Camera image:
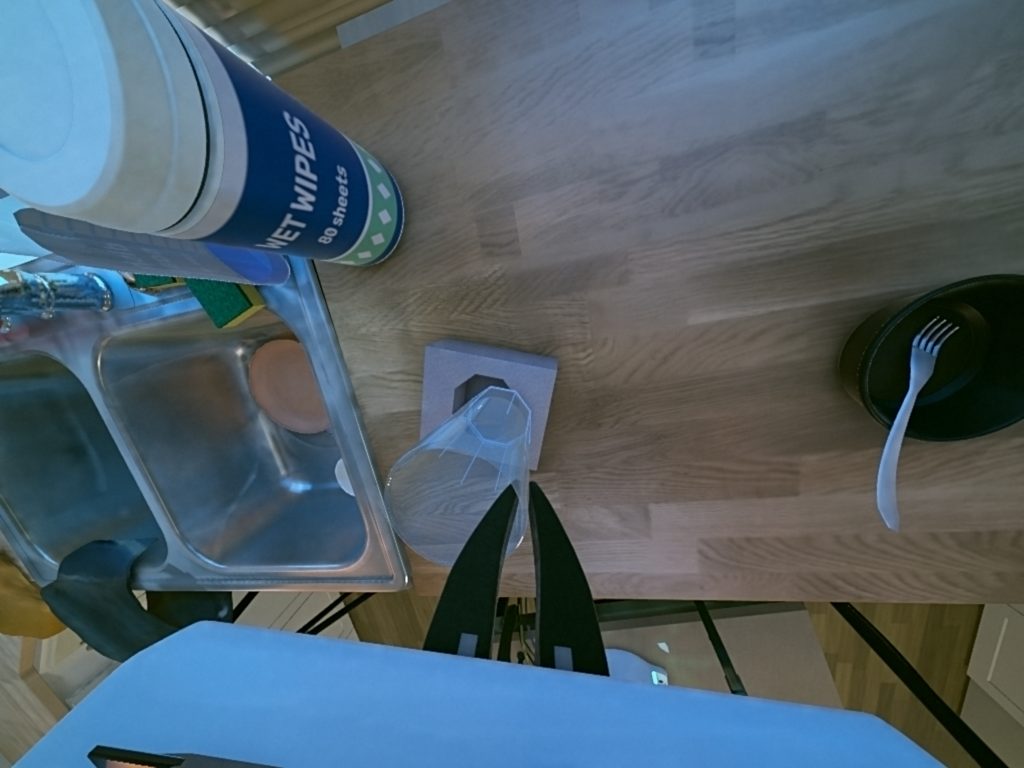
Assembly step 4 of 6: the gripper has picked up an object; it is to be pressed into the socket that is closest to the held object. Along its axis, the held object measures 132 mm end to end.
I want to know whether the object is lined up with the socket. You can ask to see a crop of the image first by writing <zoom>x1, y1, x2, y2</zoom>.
<zoom>380, 330, 610, 560</zoom>
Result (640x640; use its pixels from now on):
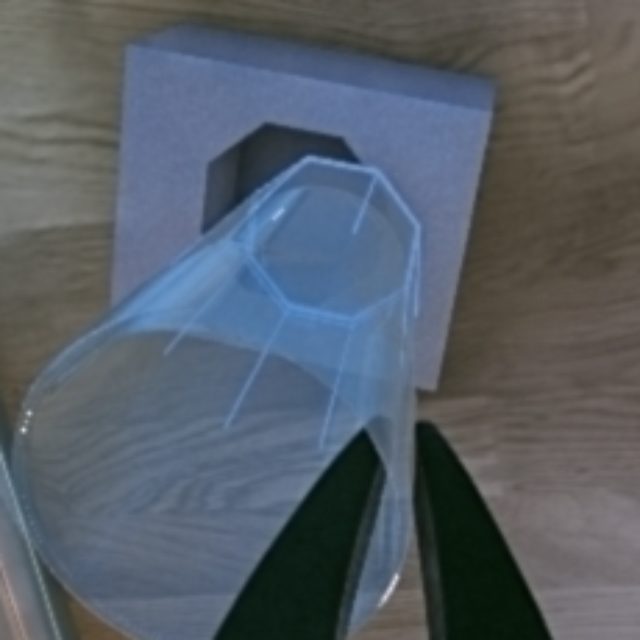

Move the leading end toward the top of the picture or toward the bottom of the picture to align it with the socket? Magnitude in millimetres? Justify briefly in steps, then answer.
Leading end at [332, 239], socket at [292, 216]
Gap along the axis ≈ 3.0 mm
Pushed straight in, it lands at [334, 236]
Its miss has a component of 17.1 px toward the bottom of the picture
Scale that way ≈ 2.69 px/mm
Offset = 17.1 / 2.69 = 6.4 mm
Final answer: 6.4 mm up

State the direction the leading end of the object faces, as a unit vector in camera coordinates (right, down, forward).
[0.15, -0.29, 0.95]

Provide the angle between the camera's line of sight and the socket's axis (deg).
26

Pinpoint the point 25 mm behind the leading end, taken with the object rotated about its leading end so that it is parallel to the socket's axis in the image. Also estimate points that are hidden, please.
[316, 270]

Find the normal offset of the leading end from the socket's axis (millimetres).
16.2
